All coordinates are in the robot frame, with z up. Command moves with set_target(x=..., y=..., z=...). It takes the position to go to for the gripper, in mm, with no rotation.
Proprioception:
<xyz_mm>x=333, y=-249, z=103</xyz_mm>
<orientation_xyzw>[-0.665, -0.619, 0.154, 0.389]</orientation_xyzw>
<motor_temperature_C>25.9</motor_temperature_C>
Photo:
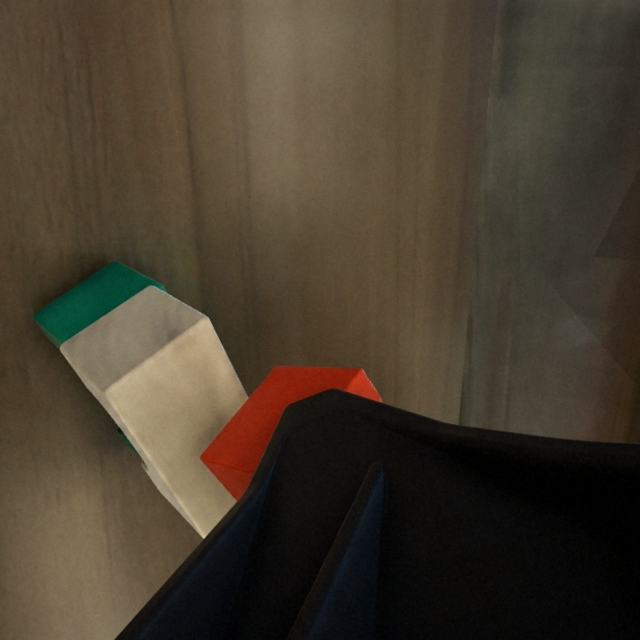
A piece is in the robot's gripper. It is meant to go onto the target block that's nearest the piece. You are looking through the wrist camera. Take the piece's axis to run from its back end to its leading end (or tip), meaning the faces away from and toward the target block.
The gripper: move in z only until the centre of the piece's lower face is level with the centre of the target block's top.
set_target(x=333, y=-249, z=80)
